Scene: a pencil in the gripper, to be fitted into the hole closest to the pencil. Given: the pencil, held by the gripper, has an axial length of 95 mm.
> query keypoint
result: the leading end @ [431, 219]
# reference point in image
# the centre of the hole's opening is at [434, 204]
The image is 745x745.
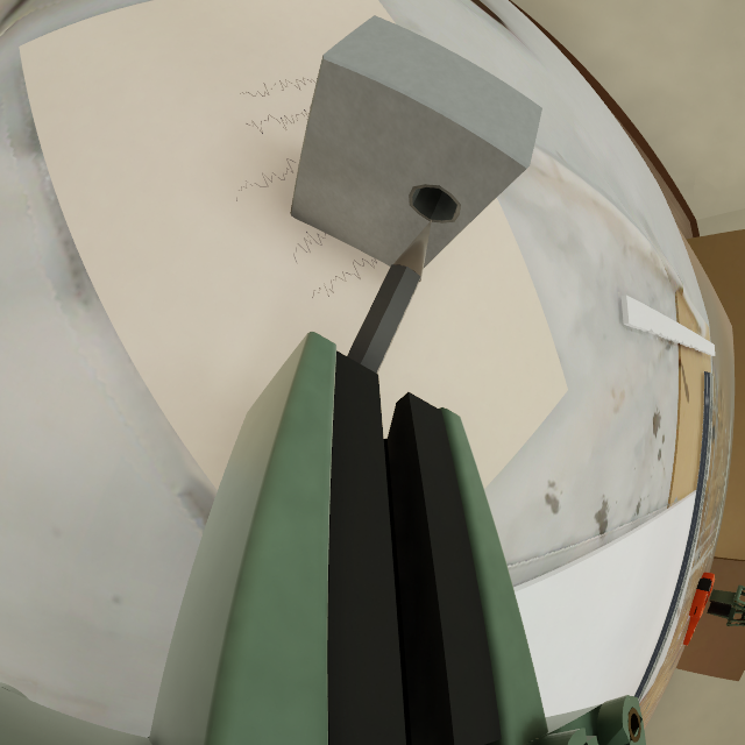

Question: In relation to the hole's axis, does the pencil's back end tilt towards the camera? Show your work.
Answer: Leading end at [431, 219]
30 mm back along its center line: [374, 339]
If it were straight, that would be at [379, 337]
The difference has a component of 4.2 px away from the camera
At about 1.81 px/mm, that's 4.2 / 1.81 = 2.3 mm
Its back end leans asin(2.3 / 30) = 4° that way, so its leading end points towards the camera
Answer: No
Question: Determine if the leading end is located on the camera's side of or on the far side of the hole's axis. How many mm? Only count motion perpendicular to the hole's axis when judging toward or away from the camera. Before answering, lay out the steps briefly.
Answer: Leading end at [431, 219], hole at [434, 204]
Gap along the axis ≈ 3.0 mm
Pushed straight in, it lands at [435, 210]
Its miss has a component of 4.7 px away from the camera
Scale that way ≈ 2.92 px/mm
Offset = 4.7 / 2.92 = 1.6 mm
Answer: 1.6 mm to the far side
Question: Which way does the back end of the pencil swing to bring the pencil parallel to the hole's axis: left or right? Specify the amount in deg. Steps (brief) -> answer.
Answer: Leading end at [431, 219]
30 mm back along its center line: [374, 339]
If it were straight, that would be at [379, 337]
The difference has a component of 3.7 px left
At about 5.37 px/mm, that's 3.7 / 5.37 = 0.7 mm
Its back end leans asin(0.7 / 30) = 1° that way, so its leading end points right
Answer: 1° right
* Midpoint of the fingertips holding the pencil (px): [352, 430]
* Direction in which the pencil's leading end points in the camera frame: [0.41, -0.89, 0.18]
